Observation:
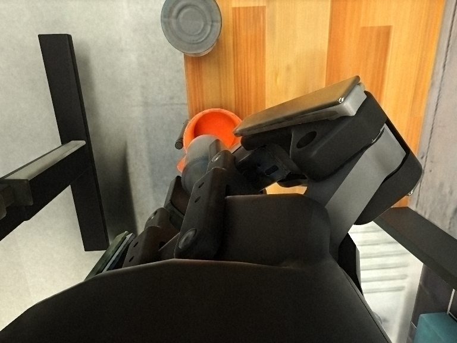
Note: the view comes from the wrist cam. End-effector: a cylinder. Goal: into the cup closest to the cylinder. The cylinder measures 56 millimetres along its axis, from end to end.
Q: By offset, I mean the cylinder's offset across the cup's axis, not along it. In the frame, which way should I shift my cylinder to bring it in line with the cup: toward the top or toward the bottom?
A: bottom

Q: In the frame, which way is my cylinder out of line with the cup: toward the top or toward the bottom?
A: top

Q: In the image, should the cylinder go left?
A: No

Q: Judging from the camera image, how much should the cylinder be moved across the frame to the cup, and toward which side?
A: 8.3 mm toward the right
